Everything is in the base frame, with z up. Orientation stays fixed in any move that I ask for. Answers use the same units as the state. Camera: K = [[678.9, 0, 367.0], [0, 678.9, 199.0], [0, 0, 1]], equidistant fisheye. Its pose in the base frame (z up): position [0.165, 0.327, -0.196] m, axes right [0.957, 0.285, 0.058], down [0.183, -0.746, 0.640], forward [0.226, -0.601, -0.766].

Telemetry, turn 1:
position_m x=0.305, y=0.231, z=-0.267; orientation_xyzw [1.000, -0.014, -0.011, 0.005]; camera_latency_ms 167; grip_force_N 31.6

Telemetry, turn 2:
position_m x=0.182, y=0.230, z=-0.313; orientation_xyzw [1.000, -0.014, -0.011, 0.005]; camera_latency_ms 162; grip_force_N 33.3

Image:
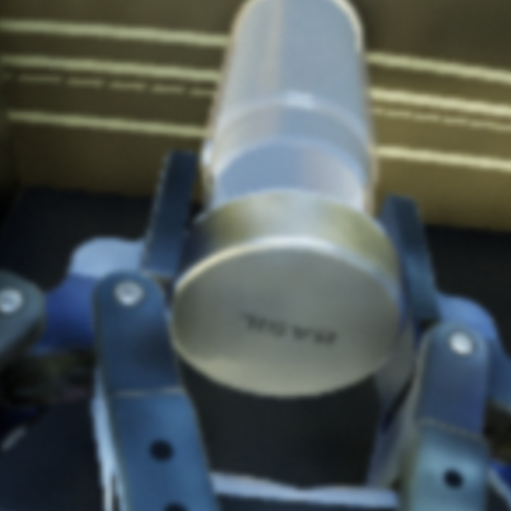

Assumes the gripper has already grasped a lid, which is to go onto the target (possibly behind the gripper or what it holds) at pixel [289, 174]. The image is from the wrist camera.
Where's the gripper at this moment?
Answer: x=0.182, y=0.230, z=-0.313
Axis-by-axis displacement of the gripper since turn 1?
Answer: x=-0.123, y=-0.001, z=-0.046
